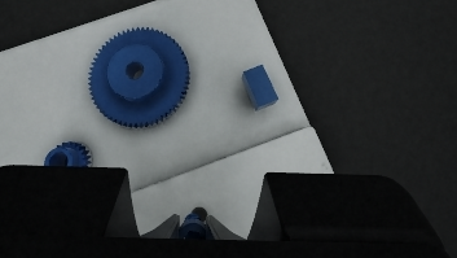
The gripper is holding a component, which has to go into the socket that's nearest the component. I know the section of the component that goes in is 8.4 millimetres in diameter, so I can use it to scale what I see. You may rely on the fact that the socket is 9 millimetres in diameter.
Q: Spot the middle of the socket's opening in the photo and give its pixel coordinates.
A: (199, 216)
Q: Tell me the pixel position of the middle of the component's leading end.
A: (192, 222)
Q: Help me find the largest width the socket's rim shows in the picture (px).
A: 19 px
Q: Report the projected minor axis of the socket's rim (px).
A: 17 px
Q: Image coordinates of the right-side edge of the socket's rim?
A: (207, 216)
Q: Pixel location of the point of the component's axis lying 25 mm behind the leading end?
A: (191, 237)
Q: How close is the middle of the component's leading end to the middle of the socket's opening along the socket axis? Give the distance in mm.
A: Unclear from nearly end-on: about 14 to 36 mm. A look from the side would help.
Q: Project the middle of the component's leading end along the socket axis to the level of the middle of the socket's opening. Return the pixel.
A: (195, 217)
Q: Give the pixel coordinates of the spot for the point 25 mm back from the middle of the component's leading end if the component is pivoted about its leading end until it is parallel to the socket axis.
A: (188, 232)
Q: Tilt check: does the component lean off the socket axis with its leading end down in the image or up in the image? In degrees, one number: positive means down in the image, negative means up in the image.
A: -4.0
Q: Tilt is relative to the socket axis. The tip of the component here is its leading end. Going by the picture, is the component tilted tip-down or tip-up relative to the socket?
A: tip-up
